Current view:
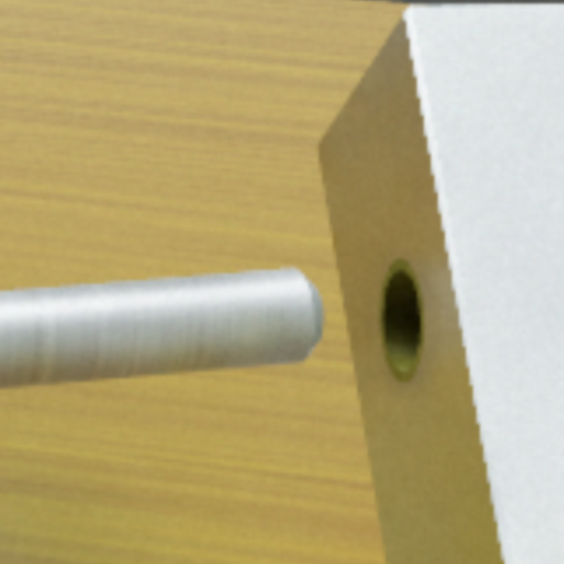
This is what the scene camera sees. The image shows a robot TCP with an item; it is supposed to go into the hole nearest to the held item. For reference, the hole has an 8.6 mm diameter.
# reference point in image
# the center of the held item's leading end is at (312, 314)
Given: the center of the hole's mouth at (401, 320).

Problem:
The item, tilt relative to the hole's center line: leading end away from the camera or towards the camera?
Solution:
away
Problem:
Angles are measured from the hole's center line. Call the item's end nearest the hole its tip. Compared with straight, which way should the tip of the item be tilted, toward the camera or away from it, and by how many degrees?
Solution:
Toward the camera, 3.2°
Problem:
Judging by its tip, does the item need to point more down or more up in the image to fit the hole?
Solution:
down
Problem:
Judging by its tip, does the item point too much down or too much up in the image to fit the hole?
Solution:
up
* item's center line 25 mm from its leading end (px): (27, 338)
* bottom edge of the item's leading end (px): (316, 361)
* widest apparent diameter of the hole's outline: 102 px
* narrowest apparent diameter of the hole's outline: 36 px
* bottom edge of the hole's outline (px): (403, 371)
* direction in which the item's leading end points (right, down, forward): [0.97, -0.09, 0.22]
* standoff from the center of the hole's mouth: 7.9 mm
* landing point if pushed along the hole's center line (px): (401, 310)
